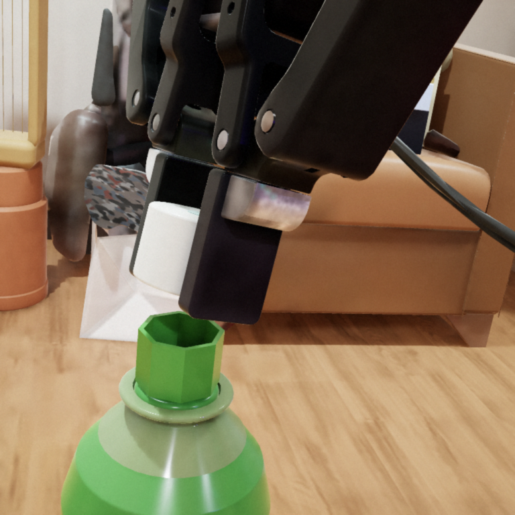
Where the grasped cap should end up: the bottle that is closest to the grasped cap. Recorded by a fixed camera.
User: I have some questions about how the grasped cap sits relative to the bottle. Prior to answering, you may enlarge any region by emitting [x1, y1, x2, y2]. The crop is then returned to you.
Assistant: [110, 230, 270, 390]
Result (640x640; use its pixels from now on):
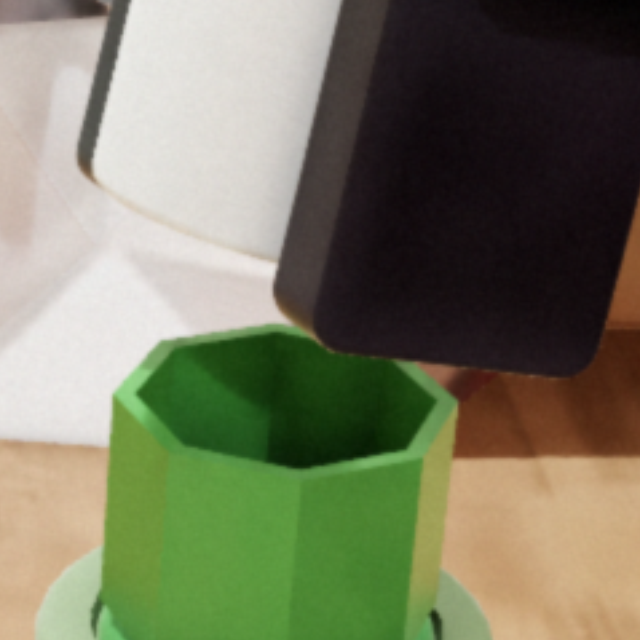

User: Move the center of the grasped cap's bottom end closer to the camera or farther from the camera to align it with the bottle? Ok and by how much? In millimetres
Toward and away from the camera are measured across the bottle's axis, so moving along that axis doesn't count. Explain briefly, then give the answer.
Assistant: Leading end at (300, 224), bottle at (287, 397)
Gap along the axis ≈ 13.8 mm
Pushed straight on, it lands at (285, 400)
Its miss has a component of 3.7 px closer to the camera
Scale that way ≈ 6.3 px/mm
Offset = 3.7 / 6.3 = 0.6 mm
Answer: farther, 0.6 mm

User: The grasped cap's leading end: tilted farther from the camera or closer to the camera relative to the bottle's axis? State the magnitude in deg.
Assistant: closer, 11°

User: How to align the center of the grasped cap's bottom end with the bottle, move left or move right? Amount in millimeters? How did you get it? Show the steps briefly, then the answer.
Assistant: Leading end at (300, 224), bottle at (287, 397)
Gap along the axis ≈ 13.8 mm
Pushed straight on, it lands at (285, 400)
Its miss has a component of 1.9 px left
Scale that way ≈ 14.01 px/mm
Offset = 1.9 / 14.01 = 0.1 mm
Answer: right, 0.1 mm

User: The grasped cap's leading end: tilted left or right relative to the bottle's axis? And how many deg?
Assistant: left, 9°

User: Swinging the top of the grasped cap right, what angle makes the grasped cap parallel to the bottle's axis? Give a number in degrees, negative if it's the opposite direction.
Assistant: -9

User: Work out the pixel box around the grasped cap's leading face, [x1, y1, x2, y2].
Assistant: [89, 159, 506, 293]
